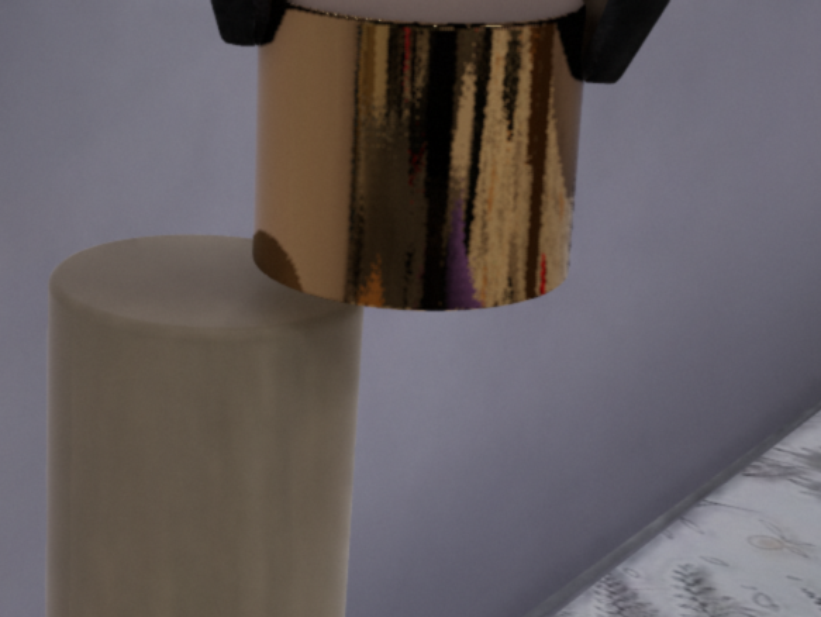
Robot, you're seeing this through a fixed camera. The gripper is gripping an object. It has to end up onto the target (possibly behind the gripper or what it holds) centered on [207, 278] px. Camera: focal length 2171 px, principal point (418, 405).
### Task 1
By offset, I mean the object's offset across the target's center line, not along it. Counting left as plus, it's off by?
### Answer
-27.4 mm
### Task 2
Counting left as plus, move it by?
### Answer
27.4 mm
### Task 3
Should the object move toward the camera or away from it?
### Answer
away
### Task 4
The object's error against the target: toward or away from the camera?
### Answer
Toward
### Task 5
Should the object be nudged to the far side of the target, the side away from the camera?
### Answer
Yes
